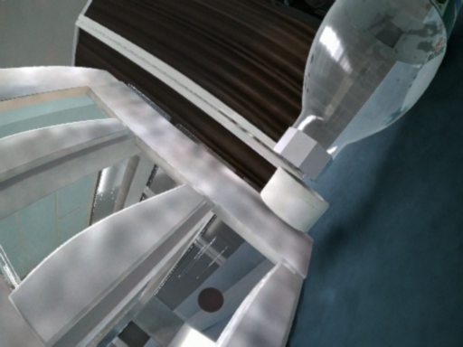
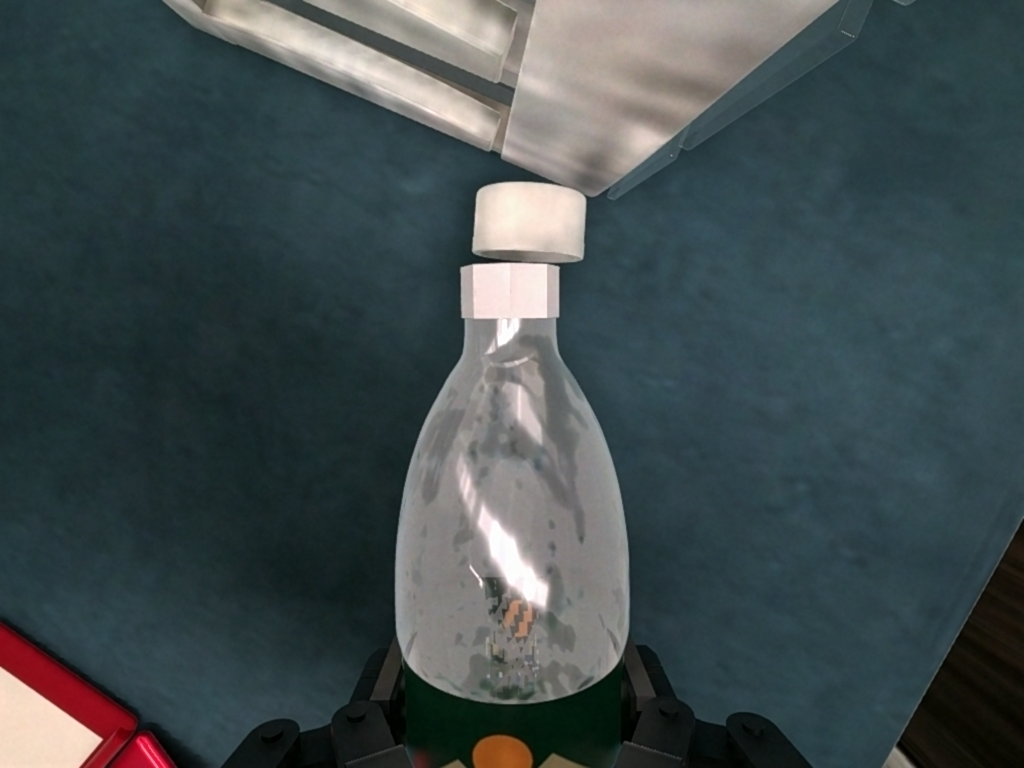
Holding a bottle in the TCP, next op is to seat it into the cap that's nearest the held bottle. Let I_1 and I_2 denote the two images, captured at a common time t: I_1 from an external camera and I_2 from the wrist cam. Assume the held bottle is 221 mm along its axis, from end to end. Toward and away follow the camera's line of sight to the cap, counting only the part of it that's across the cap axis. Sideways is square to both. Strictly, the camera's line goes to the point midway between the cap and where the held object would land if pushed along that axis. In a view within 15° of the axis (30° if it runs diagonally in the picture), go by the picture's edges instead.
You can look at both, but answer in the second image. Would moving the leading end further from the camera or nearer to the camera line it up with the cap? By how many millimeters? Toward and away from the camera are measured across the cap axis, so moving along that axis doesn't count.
10.4 mm further
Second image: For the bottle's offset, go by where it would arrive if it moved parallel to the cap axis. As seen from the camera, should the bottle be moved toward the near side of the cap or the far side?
far
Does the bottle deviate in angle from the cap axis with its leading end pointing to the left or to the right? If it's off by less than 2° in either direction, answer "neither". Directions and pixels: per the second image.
Left
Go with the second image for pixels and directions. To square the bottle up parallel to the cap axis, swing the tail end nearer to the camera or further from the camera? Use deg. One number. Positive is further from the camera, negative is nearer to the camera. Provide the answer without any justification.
-1
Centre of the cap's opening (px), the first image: (305, 185)
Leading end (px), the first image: (294, 167)
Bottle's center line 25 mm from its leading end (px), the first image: (325, 126)
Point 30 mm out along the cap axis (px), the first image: (341, 137)
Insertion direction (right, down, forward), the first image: [-0.58, 0.79, 0.21]
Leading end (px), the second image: (509, 266)
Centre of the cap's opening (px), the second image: (527, 256)
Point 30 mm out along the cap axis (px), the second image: (520, 359)
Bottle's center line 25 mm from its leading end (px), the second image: (510, 358)
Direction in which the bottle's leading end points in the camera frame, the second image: [-0.01, -0.99, -0.14]
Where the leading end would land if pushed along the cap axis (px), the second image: (510, 251)
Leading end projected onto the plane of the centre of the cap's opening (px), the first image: (289, 174)
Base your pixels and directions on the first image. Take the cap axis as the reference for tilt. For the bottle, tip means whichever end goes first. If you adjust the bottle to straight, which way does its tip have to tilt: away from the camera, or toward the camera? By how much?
Away from the camera, 4 degrees
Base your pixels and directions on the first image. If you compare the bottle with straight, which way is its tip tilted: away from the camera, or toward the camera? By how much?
Toward the camera, 4 degrees
